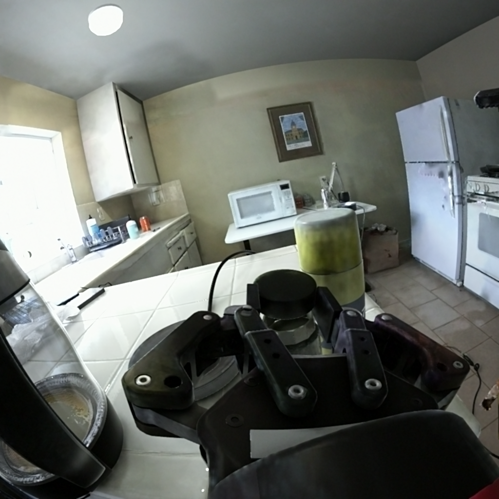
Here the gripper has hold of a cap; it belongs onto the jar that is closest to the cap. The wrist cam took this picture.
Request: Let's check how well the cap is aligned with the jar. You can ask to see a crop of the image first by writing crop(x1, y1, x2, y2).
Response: crop(220, 240, 340, 360)
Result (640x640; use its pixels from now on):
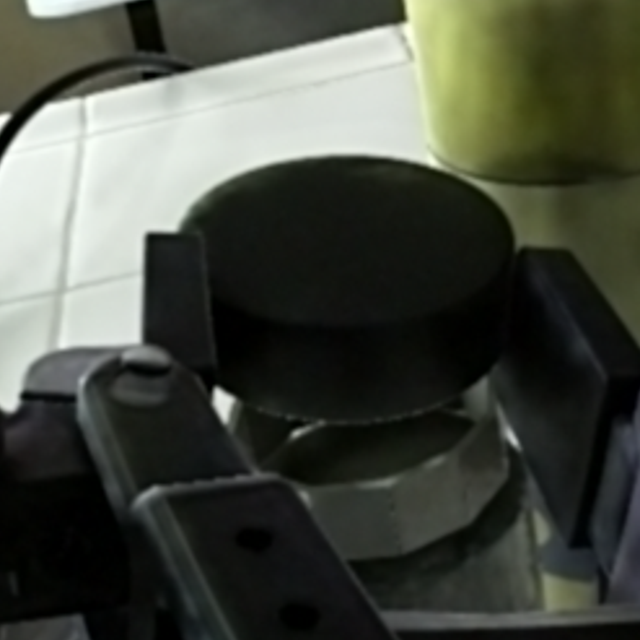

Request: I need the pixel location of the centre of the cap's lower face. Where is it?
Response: [344, 323]

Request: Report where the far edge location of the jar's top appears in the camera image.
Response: [347, 339]

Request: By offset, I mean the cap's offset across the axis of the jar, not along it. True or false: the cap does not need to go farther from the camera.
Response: True

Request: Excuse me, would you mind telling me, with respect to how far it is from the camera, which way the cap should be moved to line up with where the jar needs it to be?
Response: Nearer the camera

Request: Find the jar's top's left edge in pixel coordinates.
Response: [221, 435]

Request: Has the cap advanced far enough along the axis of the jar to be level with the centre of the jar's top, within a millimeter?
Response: No

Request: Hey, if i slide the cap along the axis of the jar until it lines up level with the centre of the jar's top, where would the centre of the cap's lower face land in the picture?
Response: [359, 398]

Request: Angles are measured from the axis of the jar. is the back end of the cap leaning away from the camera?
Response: no

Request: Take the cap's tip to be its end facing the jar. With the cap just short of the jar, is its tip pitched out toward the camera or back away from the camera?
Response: Back away from the camera

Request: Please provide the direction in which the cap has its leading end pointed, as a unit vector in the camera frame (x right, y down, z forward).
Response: [0.08, 0.92, 0.39]

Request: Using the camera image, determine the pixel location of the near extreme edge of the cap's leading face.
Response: [361, 428]

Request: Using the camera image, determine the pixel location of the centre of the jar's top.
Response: [361, 407]

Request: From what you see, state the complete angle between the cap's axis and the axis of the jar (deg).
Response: 11°
